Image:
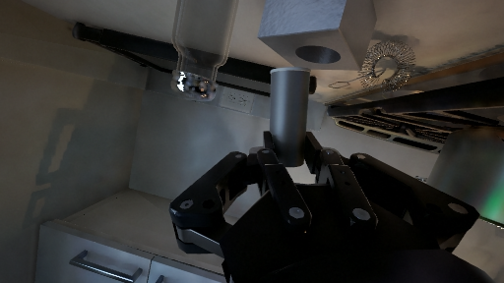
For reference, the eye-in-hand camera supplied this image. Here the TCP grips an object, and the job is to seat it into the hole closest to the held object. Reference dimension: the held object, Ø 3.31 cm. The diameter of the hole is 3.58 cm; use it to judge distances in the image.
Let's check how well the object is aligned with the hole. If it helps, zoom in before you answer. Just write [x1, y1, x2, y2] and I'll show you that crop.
[170, 0, 390, 220]
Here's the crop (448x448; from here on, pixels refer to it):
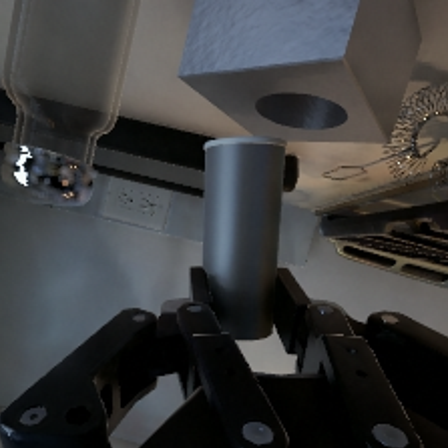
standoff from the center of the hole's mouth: 15.5 mm
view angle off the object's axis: 81 degrees

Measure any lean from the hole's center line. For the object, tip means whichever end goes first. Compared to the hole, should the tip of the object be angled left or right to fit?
Right.

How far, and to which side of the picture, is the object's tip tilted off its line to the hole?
12° to the left
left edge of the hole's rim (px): (254, 105)

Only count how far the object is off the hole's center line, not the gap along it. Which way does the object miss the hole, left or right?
left

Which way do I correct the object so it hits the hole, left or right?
right
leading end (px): (244, 143)
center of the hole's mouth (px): (299, 112)

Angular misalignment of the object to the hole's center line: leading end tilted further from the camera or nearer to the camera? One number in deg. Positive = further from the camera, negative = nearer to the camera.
-7

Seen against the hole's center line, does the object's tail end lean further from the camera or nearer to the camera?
further
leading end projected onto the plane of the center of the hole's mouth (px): (254, 104)
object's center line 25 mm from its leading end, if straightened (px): (229, 204)
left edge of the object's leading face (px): (204, 144)
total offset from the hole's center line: 17.9 mm
